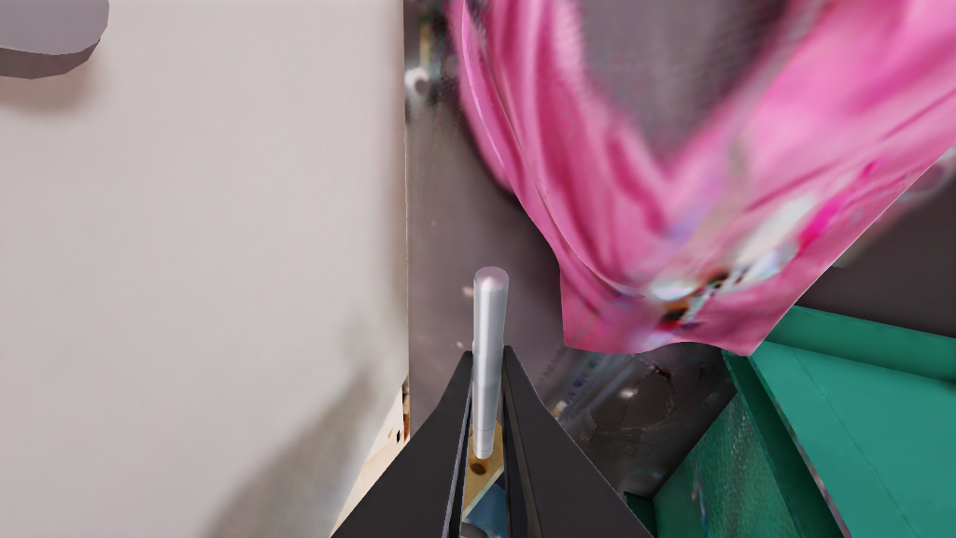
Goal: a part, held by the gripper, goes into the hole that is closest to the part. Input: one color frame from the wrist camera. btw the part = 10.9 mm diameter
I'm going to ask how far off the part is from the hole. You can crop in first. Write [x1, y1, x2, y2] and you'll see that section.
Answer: [430, 400, 530, 500]
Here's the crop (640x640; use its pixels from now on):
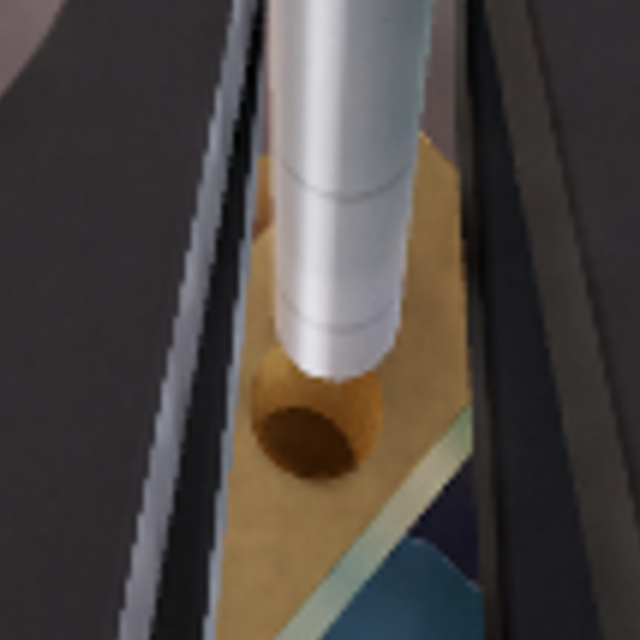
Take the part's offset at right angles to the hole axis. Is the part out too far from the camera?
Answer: Yes
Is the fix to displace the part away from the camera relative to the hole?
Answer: No
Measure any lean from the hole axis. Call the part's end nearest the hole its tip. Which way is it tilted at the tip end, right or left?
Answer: right
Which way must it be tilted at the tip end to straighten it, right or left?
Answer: left
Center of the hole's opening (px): (316, 405)
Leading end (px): (336, 313)
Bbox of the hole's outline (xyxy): [249, 332, 382, 480]
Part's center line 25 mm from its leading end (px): (342, 204)
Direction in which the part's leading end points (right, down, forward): [-0.01, 0.71, 0.70]
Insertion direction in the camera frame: [-0.08, 0.70, 0.71]
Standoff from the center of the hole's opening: 16 mm
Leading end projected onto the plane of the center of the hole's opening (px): (321, 369)
